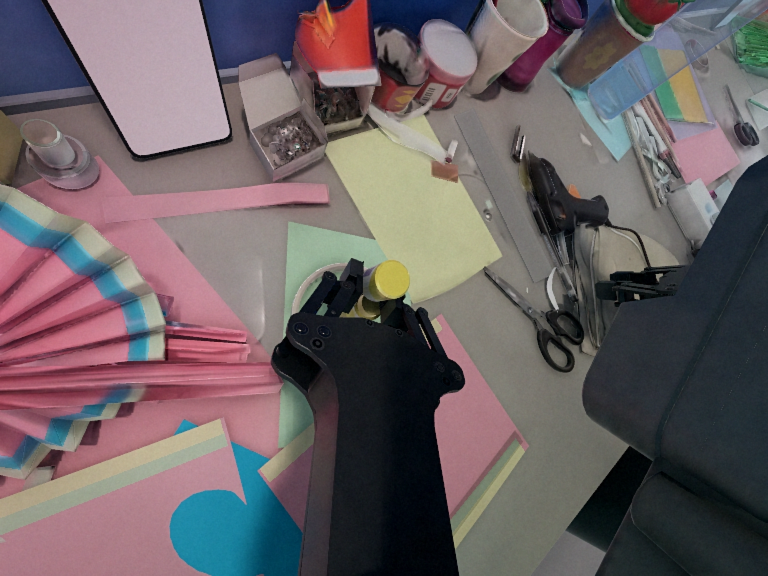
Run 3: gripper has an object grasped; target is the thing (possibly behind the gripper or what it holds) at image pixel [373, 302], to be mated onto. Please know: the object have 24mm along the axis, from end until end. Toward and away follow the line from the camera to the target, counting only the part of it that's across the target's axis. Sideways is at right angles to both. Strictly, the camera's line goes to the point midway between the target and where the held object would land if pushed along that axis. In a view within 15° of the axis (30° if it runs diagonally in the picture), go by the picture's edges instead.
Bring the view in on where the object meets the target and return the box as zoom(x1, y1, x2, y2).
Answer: zoom(320, 230, 420, 330)
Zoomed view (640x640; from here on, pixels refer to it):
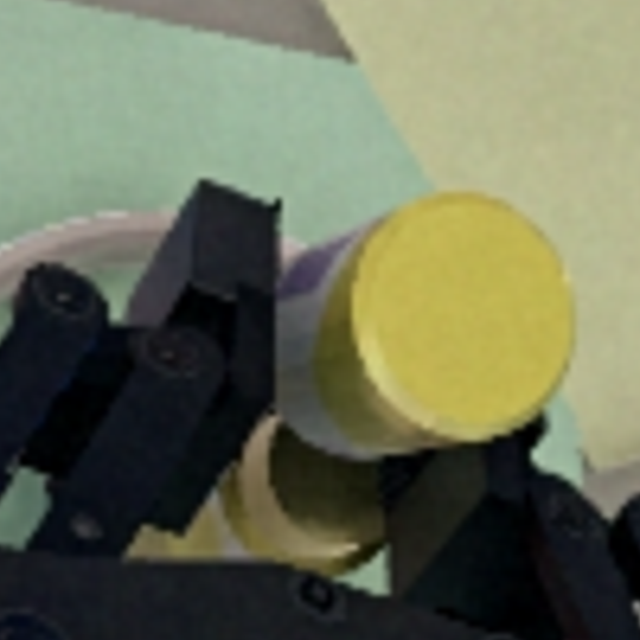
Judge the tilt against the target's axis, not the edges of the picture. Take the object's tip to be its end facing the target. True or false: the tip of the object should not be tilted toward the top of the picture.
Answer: True
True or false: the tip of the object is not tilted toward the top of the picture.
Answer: False
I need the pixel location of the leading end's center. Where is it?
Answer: (358, 346)
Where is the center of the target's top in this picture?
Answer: (344, 466)
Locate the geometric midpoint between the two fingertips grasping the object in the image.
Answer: (330, 278)
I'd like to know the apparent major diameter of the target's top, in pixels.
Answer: 163
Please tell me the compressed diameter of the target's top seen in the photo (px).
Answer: 149
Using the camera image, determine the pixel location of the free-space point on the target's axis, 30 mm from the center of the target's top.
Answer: (462, 411)
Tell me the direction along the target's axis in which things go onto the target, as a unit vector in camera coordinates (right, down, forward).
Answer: [-0.37, 0.20, 0.91]
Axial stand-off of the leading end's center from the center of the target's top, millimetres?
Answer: 16 mm
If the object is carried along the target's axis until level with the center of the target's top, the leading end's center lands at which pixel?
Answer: (301, 382)
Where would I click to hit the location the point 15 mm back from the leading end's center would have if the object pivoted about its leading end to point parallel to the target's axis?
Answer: (419, 309)
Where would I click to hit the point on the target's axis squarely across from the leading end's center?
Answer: (405, 438)
